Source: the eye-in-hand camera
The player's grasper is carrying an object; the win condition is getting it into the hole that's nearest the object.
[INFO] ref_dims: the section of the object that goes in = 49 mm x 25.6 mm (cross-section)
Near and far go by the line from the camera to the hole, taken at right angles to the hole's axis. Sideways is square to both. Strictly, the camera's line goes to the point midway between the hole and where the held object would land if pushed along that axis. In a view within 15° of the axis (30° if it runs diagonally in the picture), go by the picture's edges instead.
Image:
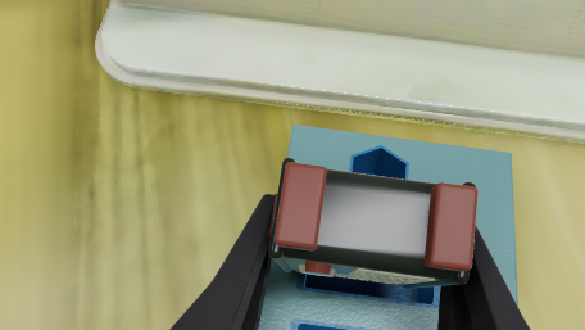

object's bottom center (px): x=350, y=248
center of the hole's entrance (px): x=371, y=263
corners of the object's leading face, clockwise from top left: x=293, y=208, x=414, y=225, x=408, y=288, x=284, y=271
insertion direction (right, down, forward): [-0.03, 0.34, 0.94]
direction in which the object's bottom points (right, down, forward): [-0.01, 0.14, 0.99]
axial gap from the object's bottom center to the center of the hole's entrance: 2.4 mm
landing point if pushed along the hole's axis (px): x=349, y=249
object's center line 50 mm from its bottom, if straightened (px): x=371, y=188
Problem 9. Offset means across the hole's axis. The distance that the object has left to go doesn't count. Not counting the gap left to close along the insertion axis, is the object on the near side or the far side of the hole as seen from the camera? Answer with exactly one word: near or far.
far
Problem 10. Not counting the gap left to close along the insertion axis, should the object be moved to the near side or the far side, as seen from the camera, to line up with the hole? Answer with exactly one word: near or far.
near
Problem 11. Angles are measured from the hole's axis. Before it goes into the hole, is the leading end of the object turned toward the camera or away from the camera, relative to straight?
away
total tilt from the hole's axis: 11.9°
